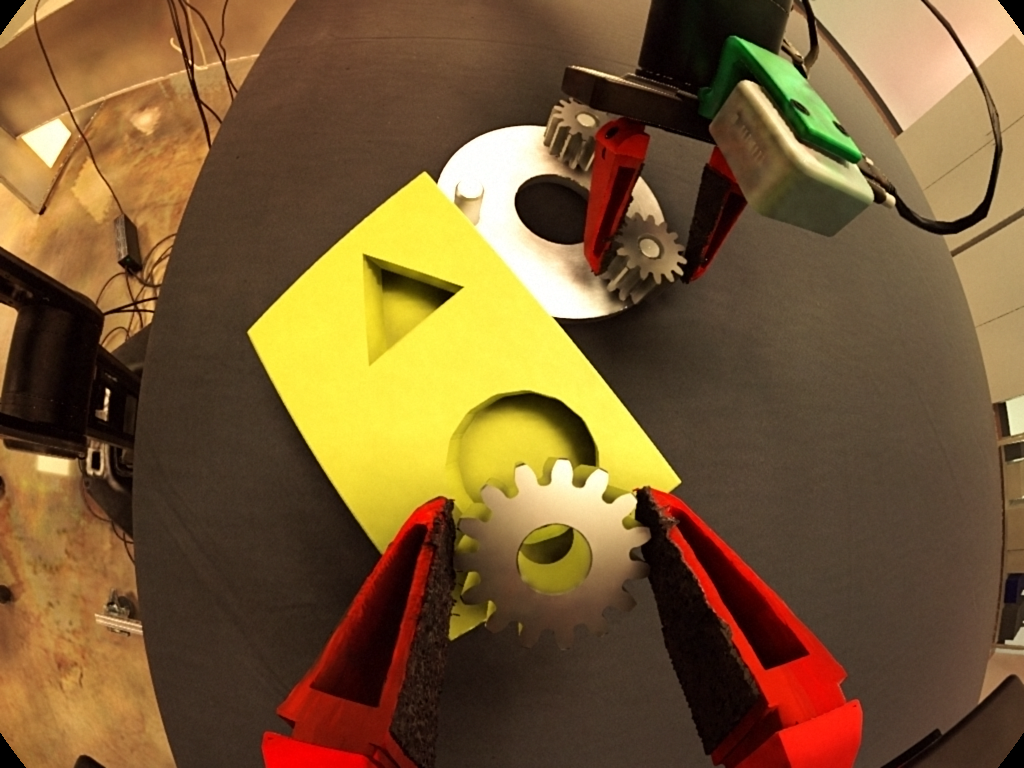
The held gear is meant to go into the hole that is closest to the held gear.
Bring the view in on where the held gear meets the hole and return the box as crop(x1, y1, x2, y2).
crop(360, 288, 840, 768)
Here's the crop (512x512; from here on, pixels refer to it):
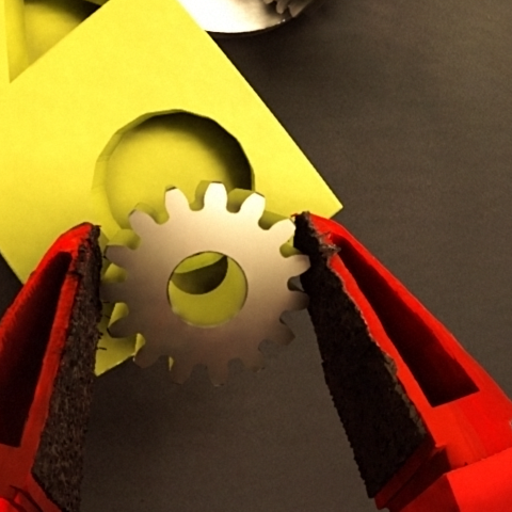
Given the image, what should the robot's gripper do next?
Tilt the held gear's tail end 7° left and 5° down in the image, pivoting on its leading end. Move the held gear 7.0 mm left and 17.3 mm up in the image. Then push it straight in.
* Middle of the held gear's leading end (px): (197,265)
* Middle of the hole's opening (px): (172,192)
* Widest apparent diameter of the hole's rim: 165 px
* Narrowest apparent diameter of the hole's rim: 162 px
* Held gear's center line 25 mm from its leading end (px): (207,290)
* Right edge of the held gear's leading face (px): (281,262)
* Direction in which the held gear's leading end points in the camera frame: [0.00, 0.16, 0.99]
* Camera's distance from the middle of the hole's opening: 11.8 cm
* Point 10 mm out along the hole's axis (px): (167,197)
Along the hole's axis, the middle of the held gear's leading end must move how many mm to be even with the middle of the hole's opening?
Can't tell exactly from nearly end-on: about 0 to 11 mm. A side view would settle it.
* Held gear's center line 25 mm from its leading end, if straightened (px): (190,300)
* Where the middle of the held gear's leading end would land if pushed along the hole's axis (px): (198,257)
